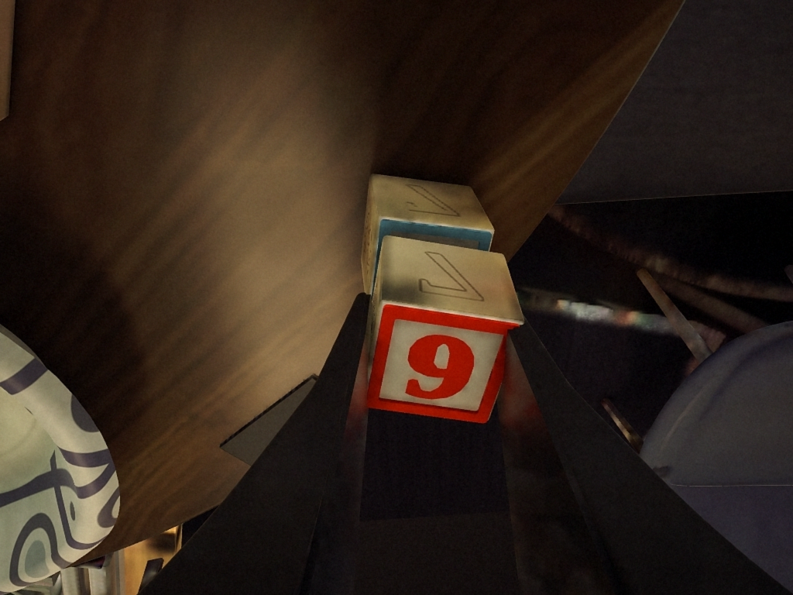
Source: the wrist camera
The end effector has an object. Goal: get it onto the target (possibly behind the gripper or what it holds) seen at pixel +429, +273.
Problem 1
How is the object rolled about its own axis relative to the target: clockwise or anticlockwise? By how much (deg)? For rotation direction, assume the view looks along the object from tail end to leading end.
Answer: 1° clockwise
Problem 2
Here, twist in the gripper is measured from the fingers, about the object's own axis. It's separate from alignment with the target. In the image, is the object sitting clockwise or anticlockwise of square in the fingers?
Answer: clockwise
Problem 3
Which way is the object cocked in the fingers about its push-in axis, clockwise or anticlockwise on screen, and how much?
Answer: clockwise, 10°
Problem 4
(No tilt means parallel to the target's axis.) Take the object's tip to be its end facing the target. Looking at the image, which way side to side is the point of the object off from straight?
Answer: Right
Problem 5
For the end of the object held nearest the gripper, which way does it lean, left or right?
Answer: left
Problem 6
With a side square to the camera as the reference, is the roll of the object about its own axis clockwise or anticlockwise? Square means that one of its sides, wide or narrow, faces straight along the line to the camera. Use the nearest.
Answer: clockwise
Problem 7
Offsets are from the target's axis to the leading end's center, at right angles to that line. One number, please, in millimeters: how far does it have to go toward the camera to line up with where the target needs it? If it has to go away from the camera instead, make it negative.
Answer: +3 mm
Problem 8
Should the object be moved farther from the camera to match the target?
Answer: No
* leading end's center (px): (432, 293)
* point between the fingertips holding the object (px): (428, 299)
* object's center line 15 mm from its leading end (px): (434, 330)
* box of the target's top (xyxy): [367, 220, 496, 321]
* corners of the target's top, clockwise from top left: (381, 220), (496, 231), (471, 321), (367, 312)
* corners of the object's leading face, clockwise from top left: (383, 232), (505, 251), (475, 347), (366, 331)
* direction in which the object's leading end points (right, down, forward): [0.02, -0.57, 0.82]
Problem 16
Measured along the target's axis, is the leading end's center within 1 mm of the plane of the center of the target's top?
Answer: no
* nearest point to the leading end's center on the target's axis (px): (431, 285)
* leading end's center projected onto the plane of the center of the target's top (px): (429, 281)
